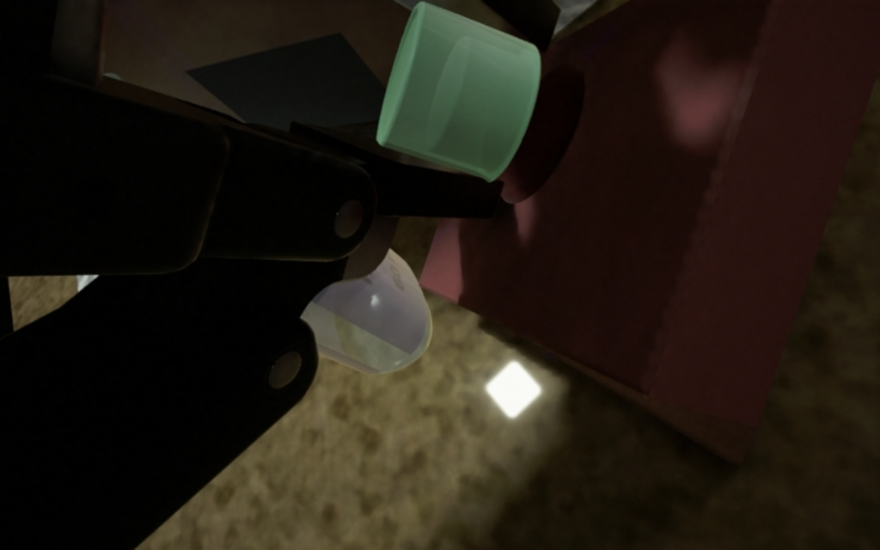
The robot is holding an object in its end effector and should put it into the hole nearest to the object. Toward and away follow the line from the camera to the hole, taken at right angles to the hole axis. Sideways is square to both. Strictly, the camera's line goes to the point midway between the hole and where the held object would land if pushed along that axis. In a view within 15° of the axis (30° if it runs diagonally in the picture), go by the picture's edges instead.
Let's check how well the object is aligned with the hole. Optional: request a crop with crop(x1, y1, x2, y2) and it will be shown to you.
crop(380, 0, 710, 330)
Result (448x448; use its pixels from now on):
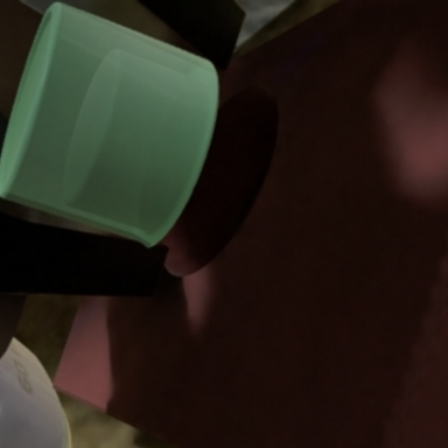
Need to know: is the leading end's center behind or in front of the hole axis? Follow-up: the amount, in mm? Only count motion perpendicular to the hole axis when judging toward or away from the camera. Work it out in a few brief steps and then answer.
Leading end at [173, 158], hole at [212, 182]
Gap along the axis ≈ 6.6 mm
Pushed straight in, it lands at [215, 178]
Its miss has a component of 0.7 px toward the viewer
Scale that way ≈ 3.06 px/mm
Offset = 0.7 / 3.06 = 0.2 mm
Final answer: in front, 0.2 mm
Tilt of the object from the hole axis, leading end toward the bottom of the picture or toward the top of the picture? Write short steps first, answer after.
Leading end at [173, 158]
20 mm back along its center line: [25, 106]
If it were straight, that would be at [32, 92]
The difference has a component of 15.9 px toward the bottom of the picture
At about 8.69 px/mm, that's 15.9 / 8.69 = 1.8 mm
Its tail end leans asin(1.8 / 20) = 5° that way, so its leading end points toward the top of the picture
Final answer: up
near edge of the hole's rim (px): [254, 202]
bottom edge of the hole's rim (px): [169, 272]
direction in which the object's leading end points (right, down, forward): [0.93, 0.24, 0.27]
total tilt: 6°
